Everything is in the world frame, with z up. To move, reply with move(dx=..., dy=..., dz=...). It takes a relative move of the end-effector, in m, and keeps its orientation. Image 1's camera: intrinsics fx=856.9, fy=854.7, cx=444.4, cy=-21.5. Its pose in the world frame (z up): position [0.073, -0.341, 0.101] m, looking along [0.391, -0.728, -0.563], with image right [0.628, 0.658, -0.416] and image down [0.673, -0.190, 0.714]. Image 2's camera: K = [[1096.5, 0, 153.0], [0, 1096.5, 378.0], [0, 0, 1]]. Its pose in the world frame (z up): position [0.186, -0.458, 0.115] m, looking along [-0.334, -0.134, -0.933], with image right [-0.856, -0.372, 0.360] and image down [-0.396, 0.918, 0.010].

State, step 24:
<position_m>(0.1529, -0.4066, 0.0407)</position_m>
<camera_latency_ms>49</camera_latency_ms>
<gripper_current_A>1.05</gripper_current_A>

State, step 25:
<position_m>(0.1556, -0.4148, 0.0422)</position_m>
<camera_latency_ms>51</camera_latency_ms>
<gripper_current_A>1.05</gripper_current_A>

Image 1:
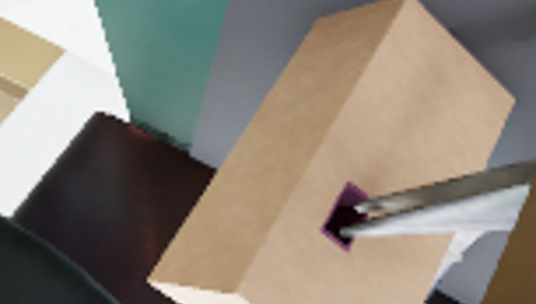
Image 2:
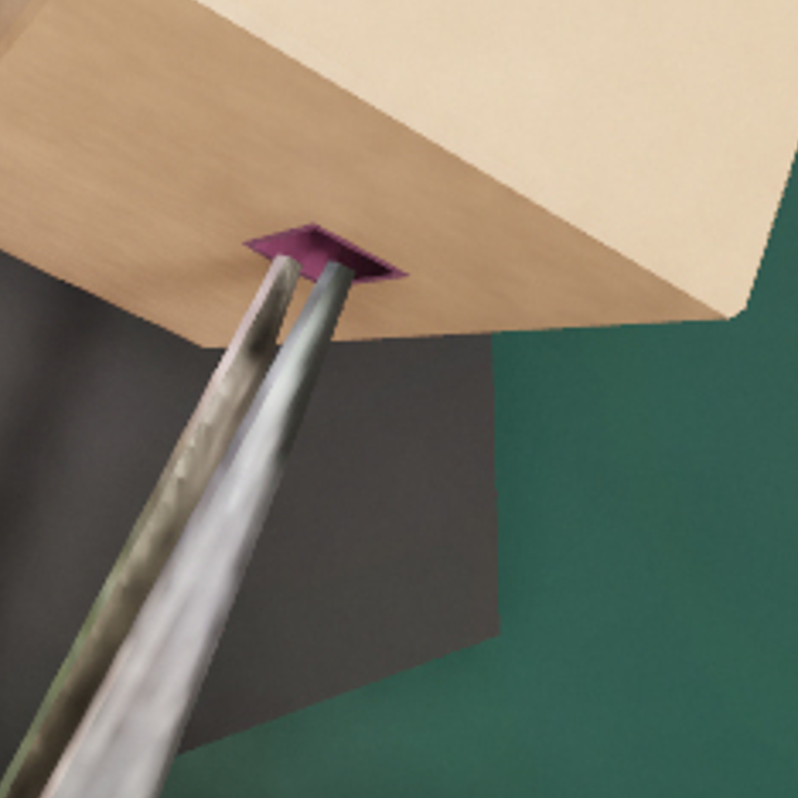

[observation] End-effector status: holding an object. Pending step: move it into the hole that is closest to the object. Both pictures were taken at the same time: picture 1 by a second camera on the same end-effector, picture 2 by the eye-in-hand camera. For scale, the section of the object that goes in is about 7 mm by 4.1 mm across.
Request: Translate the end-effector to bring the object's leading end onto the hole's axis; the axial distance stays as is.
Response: move(dx=-0.0004, dy=0.0000, dz=-0.0004)
